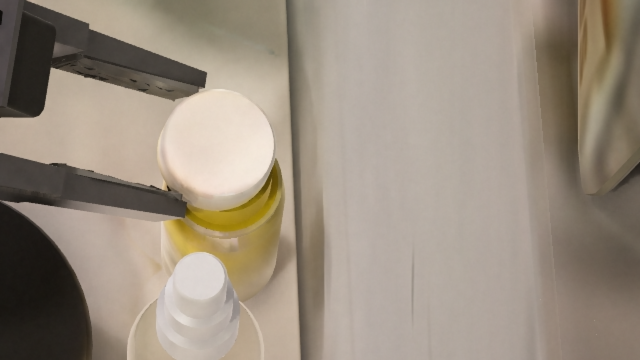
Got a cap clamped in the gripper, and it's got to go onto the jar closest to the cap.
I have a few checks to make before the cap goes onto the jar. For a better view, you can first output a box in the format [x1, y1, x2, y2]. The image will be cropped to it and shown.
[70, 30, 310, 270]
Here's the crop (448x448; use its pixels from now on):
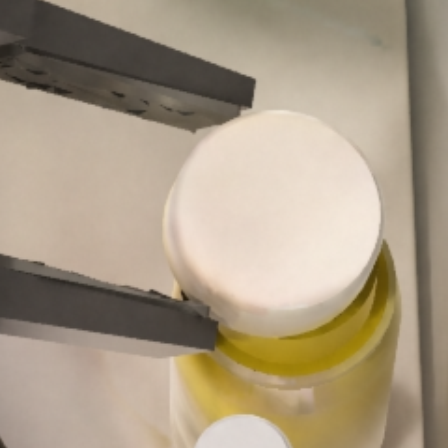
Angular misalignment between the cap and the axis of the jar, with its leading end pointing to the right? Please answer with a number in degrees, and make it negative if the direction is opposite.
-6
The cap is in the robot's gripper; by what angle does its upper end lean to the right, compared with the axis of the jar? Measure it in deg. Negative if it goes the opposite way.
6
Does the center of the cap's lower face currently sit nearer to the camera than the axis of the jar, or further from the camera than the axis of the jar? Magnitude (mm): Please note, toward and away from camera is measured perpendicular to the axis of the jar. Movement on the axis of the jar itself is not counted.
Further, 1.2 mm
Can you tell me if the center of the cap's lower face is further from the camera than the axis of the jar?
Yes
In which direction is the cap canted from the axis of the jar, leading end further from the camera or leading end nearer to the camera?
Further
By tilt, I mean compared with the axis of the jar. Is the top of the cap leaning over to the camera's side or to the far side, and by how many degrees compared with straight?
To the camera's side, 7 degrees.
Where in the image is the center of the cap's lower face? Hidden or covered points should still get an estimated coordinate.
x=268, y=234
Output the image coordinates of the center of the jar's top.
x=290, y=256
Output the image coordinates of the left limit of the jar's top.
x=202, y=250
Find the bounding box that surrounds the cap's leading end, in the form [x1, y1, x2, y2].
[161, 130, 375, 339]
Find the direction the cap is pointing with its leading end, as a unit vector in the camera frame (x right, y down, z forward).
[-0.16, 0.23, 0.96]
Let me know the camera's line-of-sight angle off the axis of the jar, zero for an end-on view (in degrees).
21°
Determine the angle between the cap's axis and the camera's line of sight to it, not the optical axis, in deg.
15°
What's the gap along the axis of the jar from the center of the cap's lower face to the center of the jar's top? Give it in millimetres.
5.2 mm
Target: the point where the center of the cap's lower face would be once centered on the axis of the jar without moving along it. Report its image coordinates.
x=291, y=243
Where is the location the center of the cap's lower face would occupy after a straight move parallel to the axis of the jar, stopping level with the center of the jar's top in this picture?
x=268, y=247
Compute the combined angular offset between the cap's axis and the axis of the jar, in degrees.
9°
